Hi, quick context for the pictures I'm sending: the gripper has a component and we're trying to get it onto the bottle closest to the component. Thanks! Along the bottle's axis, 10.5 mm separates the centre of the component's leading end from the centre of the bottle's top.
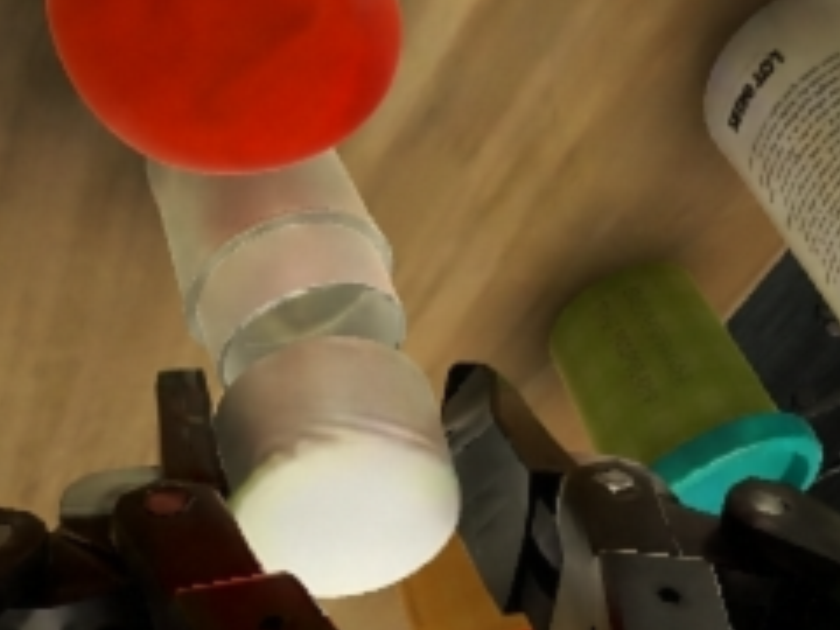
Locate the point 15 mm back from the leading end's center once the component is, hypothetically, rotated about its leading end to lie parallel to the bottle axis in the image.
(353, 510)
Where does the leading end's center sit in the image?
(324, 424)
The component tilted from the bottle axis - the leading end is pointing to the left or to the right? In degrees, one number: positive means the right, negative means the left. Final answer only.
5
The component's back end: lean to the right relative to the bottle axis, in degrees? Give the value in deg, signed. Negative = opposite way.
-5
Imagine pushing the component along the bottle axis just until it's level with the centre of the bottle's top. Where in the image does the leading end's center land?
(304, 368)
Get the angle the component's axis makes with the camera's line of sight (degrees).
45 deg
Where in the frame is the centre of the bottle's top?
(313, 352)
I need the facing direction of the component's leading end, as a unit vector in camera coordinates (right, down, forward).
[-0.06, -0.68, 0.73]
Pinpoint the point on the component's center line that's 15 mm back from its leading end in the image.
(341, 500)
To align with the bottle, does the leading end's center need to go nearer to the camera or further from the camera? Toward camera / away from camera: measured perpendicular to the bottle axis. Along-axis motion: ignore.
nearer
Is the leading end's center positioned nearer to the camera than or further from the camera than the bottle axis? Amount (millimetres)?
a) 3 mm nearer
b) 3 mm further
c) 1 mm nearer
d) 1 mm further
b
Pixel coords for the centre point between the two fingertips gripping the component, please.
(318, 419)
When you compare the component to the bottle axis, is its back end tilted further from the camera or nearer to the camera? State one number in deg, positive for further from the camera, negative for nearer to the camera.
-12
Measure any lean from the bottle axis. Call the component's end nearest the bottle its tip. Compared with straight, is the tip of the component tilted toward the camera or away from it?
The tip is tilted 12° away from the camera.
